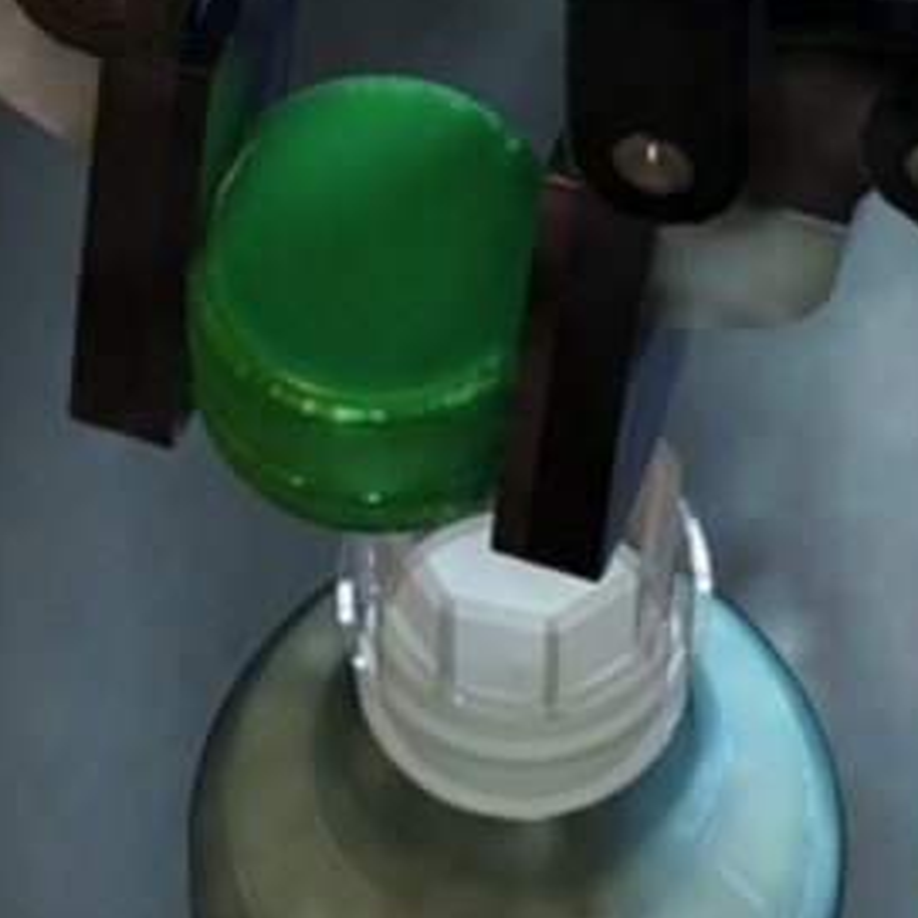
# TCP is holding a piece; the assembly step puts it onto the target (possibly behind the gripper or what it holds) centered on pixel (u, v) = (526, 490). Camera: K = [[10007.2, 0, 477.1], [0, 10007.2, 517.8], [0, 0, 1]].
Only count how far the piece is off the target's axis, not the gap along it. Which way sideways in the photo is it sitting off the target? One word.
left

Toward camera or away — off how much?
6 mm away from the camera.

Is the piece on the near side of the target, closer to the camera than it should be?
No

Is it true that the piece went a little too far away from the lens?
Yes
